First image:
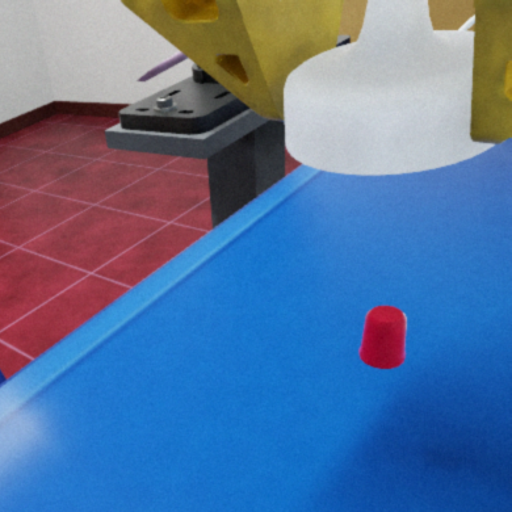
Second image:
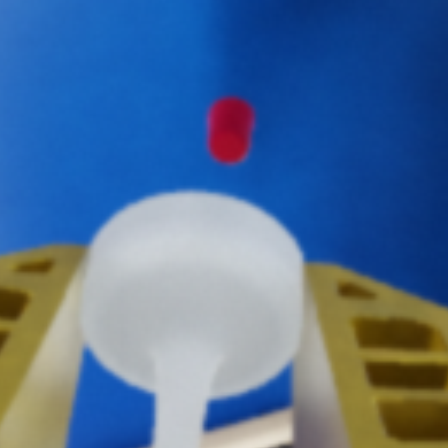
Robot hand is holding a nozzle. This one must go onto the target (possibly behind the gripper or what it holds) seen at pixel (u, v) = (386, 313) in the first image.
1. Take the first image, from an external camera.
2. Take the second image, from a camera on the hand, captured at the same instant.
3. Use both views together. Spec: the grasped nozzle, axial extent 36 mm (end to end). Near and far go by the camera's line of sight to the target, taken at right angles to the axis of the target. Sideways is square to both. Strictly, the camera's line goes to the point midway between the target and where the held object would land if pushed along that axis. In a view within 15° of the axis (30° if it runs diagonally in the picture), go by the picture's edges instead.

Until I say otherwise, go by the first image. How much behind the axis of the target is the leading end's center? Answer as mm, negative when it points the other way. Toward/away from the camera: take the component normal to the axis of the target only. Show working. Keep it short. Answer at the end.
The first image: leading end at [388, 132], target at [386, 313]
The second image: leading end at [196, 275], target at [228, 149]
Let g be the gap along the axis, d the offset away from the first image's camera, and s the offset to the right in the first image
s ≈ -2.7 mm
In the first image it looks 29.9 mm out along the axis: 0.83 g + 0.56 d + 0.01 s = 29.9
In the second image it looks 18.9 mm out along the axis: 0.55 g - 0.76 d - 0.35 s = 18.9
Solving: g = 34.9 mm, d = 1.7 mm
=> +1.7
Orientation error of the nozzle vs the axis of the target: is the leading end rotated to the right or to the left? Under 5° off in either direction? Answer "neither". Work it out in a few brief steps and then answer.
Leading end at [388, 132]
10 mm back along its center line: [392, 69]
If it were straight, that would be at [394, 68]
The difference has a component of 2.0 px to the left
At about 7.28 px/mm, that's 2.0 / 7.28 = 0.3 mm
Its back end leans asin(0.3 / 10) = 2° that way, so its leading end points to the right
=> neither
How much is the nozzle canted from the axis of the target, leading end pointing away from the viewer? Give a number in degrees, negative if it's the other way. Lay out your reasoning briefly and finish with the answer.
Leading end at [388, 132]
10 mm back along its center line: [392, 69]
If it were straight, that would be at [394, 68]
The difference has a component of 1.0 px toward the viewer
At about 1.67 px/mm, that's 1.0 / 1.67 = 0.6 mm
Its back end leans asin(0.6 / 10) = 3° that way, so its leading end points away from the viewer
=> +3
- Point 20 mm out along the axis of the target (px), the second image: [222, 218]
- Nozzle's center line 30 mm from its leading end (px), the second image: [178, 429]
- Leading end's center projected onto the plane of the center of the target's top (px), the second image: [210, 146]
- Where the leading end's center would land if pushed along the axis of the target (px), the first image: [371, 307]
